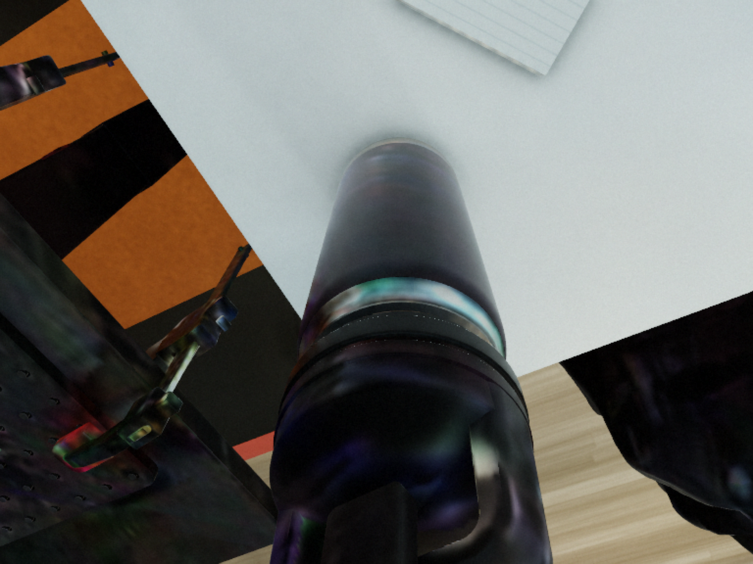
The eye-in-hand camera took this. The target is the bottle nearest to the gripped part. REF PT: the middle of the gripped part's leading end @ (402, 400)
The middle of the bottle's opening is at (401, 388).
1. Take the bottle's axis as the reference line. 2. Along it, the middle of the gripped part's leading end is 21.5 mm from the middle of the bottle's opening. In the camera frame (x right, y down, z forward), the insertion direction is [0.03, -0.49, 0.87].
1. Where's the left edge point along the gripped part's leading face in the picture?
(299, 399)
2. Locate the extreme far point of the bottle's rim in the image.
(402, 455)
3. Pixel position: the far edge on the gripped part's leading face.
(403, 475)
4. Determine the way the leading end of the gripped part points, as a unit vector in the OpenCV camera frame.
[0.05, -0.47, 0.88]
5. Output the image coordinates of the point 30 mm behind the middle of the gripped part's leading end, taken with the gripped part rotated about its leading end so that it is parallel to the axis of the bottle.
(403, 471)
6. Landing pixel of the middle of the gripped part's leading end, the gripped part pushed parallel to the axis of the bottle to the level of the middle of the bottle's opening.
(401, 361)
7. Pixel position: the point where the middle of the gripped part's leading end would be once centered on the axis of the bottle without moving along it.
(401, 429)
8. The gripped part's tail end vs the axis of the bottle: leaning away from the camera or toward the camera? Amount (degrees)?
toward, 1.4 deg
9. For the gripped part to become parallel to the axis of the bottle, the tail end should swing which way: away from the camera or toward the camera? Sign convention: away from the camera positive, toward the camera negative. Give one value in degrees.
1.4
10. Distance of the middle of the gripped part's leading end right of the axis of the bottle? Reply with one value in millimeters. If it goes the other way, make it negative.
0.4
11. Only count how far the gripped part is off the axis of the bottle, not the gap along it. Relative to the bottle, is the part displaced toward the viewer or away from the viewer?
Toward the viewer
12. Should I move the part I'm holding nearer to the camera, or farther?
I should move it farther.
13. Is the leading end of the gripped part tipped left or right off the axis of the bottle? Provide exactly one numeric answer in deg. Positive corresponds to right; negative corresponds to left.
1.0
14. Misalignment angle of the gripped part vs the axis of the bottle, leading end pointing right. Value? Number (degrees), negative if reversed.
1.0
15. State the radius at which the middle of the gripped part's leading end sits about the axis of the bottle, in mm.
12.9 mm
